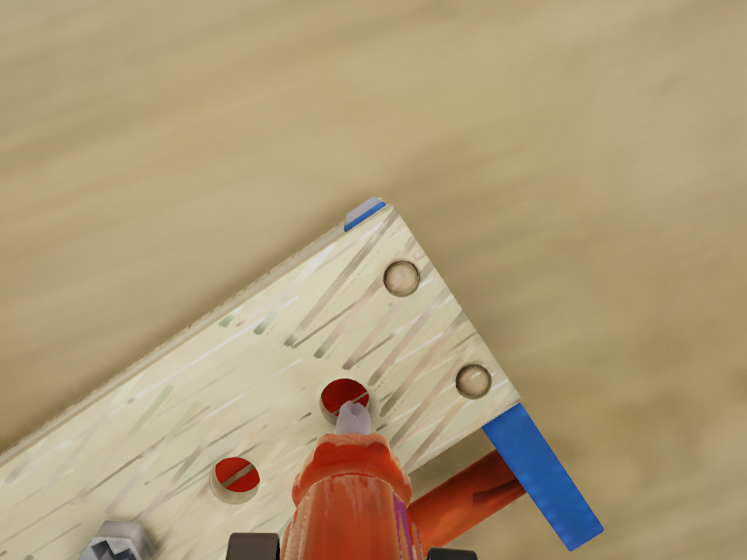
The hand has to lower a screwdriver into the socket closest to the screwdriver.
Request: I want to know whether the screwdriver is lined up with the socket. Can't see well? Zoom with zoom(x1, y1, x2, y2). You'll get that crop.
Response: zoom(290, 360, 420, 490)
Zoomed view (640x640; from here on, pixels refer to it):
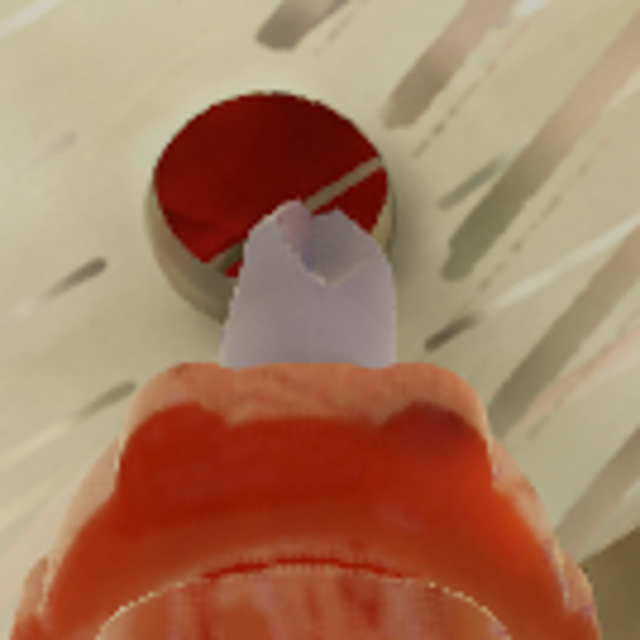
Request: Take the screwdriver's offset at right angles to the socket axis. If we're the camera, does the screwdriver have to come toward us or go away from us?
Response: toward us
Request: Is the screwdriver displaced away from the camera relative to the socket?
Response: Yes
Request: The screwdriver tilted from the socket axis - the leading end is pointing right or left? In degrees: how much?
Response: 0°
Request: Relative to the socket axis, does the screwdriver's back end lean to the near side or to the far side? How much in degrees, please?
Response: 0°
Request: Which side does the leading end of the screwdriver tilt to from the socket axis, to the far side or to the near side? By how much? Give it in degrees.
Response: 0°
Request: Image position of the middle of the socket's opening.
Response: (269, 212)
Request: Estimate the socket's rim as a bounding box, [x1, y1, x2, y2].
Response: [147, 94, 391, 329]
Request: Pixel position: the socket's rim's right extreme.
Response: (392, 213)
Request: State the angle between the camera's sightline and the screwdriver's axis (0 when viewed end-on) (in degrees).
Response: 17°
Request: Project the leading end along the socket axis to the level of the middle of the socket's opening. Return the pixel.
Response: (307, 237)
